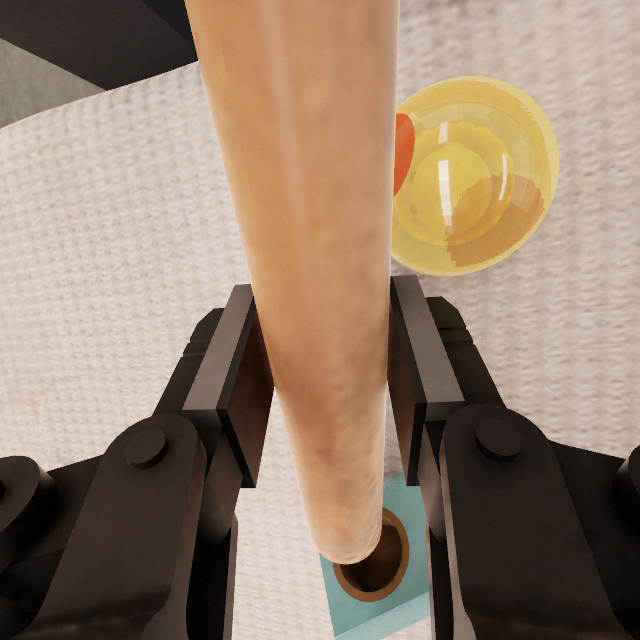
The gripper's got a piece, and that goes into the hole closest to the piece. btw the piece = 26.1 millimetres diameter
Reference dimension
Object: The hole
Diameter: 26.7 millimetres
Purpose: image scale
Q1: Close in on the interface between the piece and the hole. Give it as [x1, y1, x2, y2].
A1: [80, 260, 460, 640]
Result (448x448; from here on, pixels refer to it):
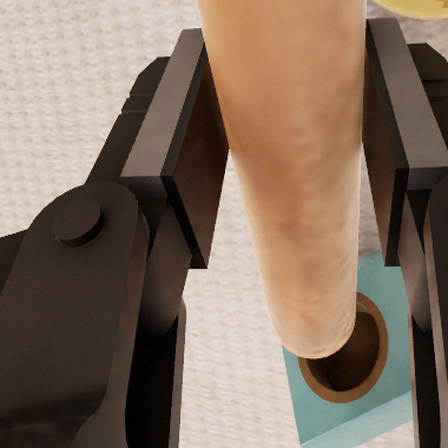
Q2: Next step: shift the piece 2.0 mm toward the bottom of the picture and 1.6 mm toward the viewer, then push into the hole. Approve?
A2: No. Tilt the piece's rear end 18° toward the bottom of the picture and 19° away from the viewer, pivoting on its leading end. Then make that move, and guide it straight in.
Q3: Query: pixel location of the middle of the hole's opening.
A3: (340, 341)
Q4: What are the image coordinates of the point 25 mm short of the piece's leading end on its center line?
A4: (308, 269)
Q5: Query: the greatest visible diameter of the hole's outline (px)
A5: 93
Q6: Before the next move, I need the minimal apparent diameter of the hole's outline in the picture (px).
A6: 74
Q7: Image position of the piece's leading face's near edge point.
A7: (346, 343)
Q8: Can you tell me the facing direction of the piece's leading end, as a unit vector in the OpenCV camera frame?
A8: [0.09, 0.79, 0.60]
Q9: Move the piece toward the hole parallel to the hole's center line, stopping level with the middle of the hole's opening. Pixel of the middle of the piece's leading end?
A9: (340, 333)
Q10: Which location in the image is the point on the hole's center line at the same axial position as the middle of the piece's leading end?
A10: (312, 320)
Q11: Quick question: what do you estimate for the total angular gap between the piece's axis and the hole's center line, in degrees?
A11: 26
